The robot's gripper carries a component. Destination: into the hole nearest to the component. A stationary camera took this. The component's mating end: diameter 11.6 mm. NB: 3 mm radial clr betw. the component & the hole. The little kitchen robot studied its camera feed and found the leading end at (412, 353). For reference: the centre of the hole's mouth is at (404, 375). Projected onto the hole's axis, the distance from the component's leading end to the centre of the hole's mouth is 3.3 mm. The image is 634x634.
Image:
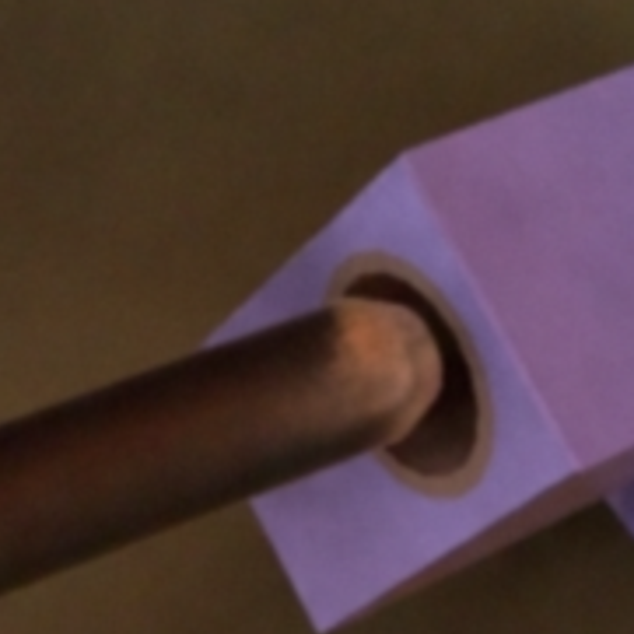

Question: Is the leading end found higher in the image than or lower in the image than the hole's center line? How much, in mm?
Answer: 1.3 mm higher
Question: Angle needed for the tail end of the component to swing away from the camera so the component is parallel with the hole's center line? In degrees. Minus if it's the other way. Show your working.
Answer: If it were straight, the component would be seen about 56° from end-on
It's seen about 60° from end-on
Its tail end leans 60 - 56 = 4° further from the camera, so its leading end points nearer to the camera
So: -4
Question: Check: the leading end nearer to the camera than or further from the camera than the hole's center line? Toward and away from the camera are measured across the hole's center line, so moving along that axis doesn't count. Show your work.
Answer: Leading end at (412, 353), hole at (404, 375)
Gap along the axis ≈ 3.3 mm
Pushed straight in, it lands at (444, 339)
Its miss has a component of 50.5 px nearer to the camera
Scale that way ≈ 7.2 px/mm
Offset = 50.5 / 7.2 = 7.0 mm
So: Nearer
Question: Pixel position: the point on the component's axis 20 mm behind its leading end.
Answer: (193, 437)
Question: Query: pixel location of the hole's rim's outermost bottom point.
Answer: (449, 477)
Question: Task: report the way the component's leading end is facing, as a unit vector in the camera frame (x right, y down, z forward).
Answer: [0.86, -0.26, 0.44]
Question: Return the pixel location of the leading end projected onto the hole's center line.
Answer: (373, 388)
